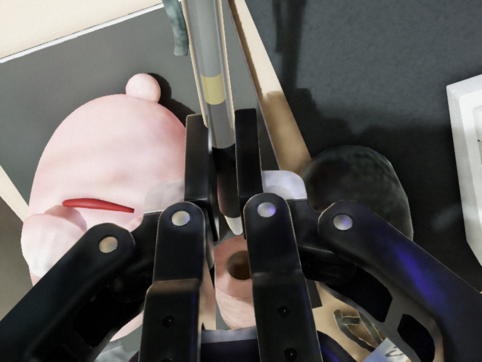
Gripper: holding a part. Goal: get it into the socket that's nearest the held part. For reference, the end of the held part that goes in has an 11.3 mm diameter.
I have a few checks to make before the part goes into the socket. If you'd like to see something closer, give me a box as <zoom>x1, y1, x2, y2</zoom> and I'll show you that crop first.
<zoom>160, 140, 330, 310</zoom>
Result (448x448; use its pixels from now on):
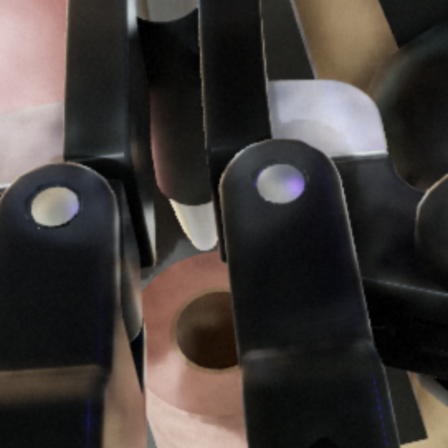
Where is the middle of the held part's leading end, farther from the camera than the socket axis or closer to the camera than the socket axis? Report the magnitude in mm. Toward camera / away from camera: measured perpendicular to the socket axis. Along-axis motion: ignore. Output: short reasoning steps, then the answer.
Leading end at (204, 240), socket at (219, 329)
Gap along the axis ≈ 30.8 mm
Pushed straight in, it lands at (223, 336)
Its miss has a component of 7.9 px closer to the camera
Scale that way ≈ 5.02 px/mm
Offset = 7.9 / 5.02 = 1.6 mm
Final answer: 1.6 mm closer
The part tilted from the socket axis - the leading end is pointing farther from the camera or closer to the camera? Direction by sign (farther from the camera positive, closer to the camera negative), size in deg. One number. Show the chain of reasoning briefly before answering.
Leading end at (204, 240)
50 mm back along its center line: (172, 22)
If it were straight, that would be at (163, 24)
The difference has a component of 0.1 px closer to the camera
At about 5.75 px/mm, that's 0.1 / 5.75 = 0.0 mm
Its back end leans asin(0.0 / 50) = 0° that way
Final answer: 0
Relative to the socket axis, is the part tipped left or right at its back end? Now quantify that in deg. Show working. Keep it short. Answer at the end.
Leading end at (204, 240)
50 mm back along its center line: (172, 22)
If it were straight, that would be at (163, 24)
The difference has a component of 9.2 px right
At about 7.89 px/mm, that's 9.2 / 7.89 = 1.2 mm
Its back end leans asin(1.2 / 50) = 1° that way, so its leading end points left
Final answer: 1 degree right
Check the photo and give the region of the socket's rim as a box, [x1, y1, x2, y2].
[175, 291, 262, 369]
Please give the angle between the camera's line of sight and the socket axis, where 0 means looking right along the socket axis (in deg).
30
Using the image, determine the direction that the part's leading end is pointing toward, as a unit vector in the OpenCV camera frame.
[0.08, 0.63, 0.77]
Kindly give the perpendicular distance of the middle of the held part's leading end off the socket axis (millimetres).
1.6
